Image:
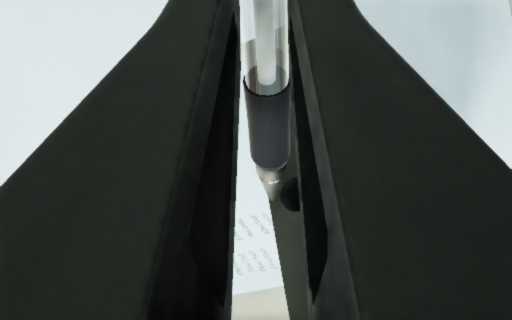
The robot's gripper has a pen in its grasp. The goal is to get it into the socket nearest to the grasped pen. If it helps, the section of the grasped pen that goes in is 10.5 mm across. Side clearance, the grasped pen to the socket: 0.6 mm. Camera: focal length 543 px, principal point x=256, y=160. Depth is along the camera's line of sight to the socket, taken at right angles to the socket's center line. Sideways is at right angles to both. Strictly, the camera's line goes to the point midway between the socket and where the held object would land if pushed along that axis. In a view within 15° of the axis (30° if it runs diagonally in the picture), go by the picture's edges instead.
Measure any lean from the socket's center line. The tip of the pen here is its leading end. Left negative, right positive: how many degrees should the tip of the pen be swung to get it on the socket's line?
20°

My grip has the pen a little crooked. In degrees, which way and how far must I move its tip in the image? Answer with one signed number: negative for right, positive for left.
-20°

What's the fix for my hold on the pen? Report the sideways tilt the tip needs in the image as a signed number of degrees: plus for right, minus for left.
20°

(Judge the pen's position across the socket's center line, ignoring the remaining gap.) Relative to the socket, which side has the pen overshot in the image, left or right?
Left
